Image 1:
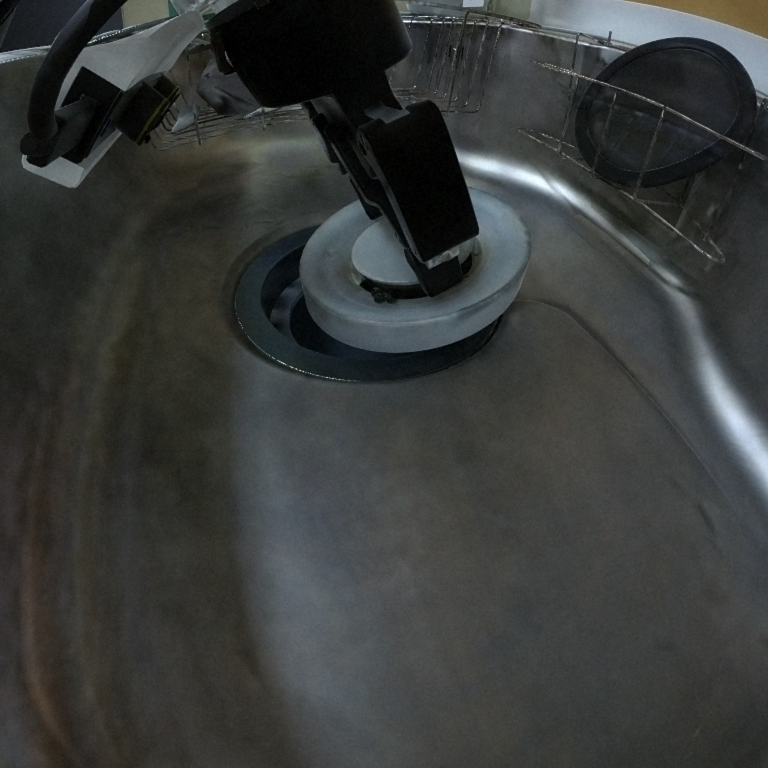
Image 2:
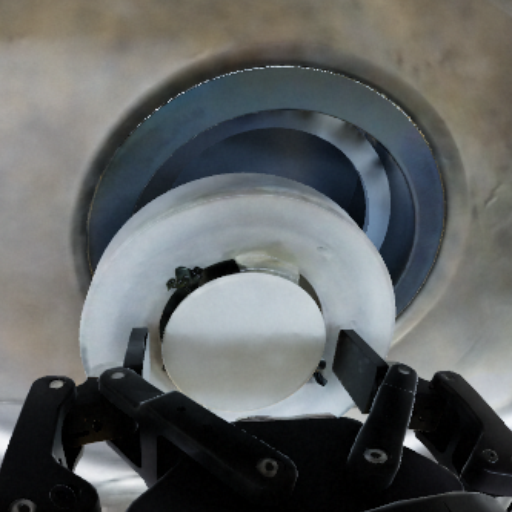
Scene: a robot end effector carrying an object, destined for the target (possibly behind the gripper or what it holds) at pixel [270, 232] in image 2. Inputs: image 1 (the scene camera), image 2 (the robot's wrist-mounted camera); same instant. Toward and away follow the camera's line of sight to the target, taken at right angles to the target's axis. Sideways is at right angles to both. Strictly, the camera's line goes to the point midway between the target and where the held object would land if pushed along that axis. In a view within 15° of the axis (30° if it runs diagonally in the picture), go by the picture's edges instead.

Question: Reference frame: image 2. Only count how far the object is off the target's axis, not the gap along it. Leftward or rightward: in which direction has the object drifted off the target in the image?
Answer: Leftward
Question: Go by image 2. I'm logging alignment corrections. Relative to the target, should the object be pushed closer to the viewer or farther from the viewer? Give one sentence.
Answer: It should be pushed closer to the viewer.
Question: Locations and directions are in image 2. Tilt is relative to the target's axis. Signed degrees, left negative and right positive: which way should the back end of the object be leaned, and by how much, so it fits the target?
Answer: -5°
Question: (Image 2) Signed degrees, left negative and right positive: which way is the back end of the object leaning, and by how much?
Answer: +5°
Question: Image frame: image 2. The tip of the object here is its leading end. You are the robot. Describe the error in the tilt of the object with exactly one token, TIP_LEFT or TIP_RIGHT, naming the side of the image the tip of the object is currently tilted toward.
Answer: TIP_LEFT
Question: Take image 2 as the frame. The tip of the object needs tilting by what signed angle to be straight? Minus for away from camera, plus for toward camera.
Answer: +15°
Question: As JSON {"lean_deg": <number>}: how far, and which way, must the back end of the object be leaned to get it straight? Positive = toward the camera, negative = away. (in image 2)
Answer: {"lean_deg": -15}
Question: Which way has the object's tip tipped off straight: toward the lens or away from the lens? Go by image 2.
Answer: Away from the lens, by 15°.
